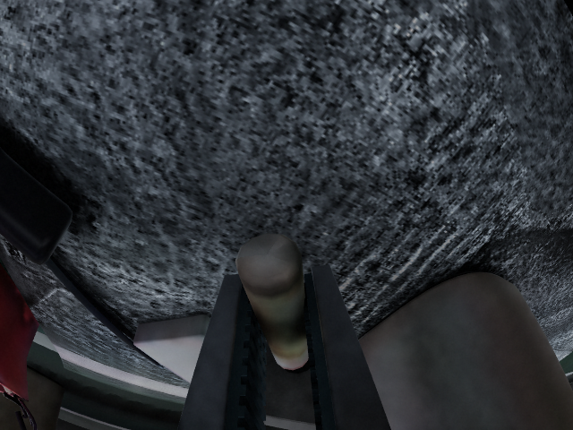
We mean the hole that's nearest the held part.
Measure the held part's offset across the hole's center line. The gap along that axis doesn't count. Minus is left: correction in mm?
1.7 mm
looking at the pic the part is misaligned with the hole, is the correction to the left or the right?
to the right
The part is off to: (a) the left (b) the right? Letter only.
a
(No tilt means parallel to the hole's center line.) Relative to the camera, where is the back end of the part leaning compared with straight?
Toward the camera
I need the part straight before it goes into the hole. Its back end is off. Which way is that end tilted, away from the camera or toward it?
Toward the camera.
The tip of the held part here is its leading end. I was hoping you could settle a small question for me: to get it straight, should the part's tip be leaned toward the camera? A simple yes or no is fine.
Yes
